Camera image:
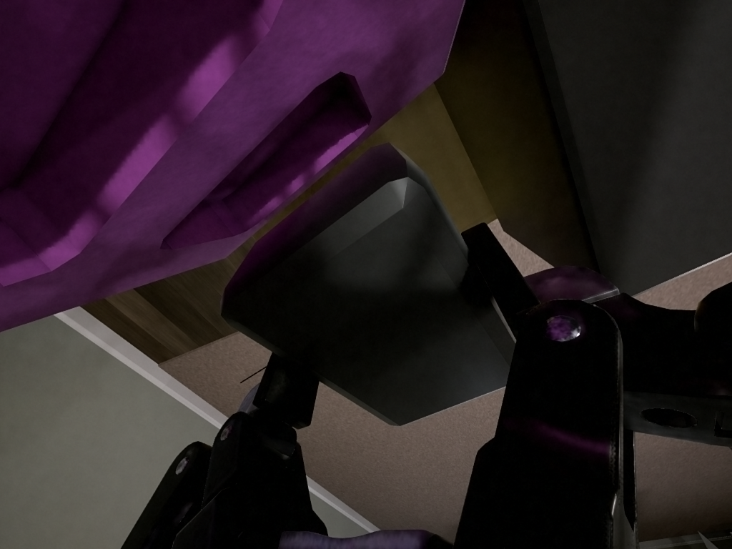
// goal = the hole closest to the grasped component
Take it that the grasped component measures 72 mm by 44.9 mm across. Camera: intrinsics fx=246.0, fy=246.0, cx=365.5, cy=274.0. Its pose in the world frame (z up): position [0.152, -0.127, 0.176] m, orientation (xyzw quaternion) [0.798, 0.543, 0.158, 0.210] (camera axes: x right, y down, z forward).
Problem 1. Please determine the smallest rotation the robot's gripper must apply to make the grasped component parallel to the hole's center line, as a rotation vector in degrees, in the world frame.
[6, -21, 0]
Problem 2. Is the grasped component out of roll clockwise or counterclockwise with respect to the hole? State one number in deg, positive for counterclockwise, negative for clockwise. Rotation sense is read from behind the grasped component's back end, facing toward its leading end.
1
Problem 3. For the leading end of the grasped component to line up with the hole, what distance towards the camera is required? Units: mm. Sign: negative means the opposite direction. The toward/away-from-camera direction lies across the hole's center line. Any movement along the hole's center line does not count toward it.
-7.3
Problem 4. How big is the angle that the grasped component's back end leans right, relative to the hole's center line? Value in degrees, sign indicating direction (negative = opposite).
8
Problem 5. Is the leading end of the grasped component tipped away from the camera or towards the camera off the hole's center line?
towards
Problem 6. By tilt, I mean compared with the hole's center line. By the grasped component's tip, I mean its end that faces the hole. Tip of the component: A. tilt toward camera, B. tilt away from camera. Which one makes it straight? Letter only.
B
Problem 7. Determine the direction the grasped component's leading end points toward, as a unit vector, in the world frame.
[-0.96, -0.27, 0.08]
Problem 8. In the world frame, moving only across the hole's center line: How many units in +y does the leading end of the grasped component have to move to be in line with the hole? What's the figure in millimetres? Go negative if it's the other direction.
-1.9
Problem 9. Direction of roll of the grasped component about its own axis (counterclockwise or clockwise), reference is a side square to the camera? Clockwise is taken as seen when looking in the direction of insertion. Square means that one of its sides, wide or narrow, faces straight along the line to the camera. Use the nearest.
counterclockwise
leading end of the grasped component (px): (300, 214)
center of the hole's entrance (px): (276, 180)
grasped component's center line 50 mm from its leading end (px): (388, 307)
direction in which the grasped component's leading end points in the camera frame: [-0.59, -0.64, -0.49]
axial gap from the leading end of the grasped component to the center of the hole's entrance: 14.8 mm
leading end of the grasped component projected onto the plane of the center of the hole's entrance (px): (270, 173)
